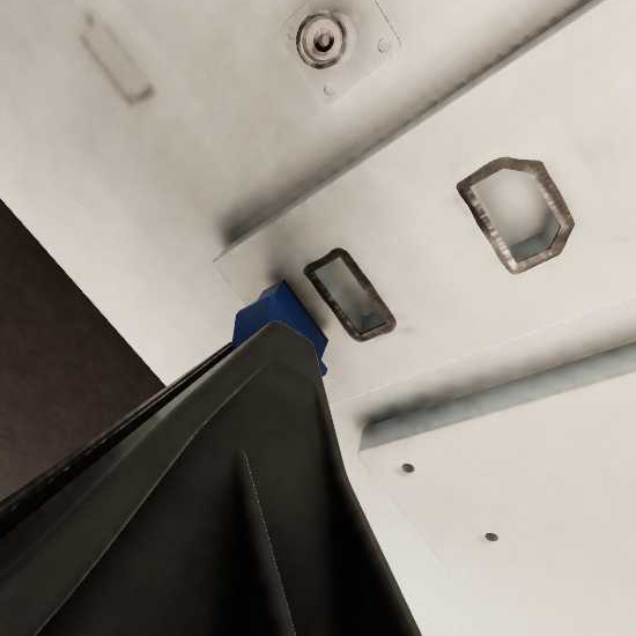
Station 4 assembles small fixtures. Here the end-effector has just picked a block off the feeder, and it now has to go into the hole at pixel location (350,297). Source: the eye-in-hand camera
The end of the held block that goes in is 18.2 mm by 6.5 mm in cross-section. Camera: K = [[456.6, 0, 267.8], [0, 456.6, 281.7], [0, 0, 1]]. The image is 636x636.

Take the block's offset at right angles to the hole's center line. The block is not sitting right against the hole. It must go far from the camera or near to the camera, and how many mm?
Near to the camera, by 8.6 mm.

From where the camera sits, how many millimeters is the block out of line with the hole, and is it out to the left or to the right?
9.9 mm, to the left
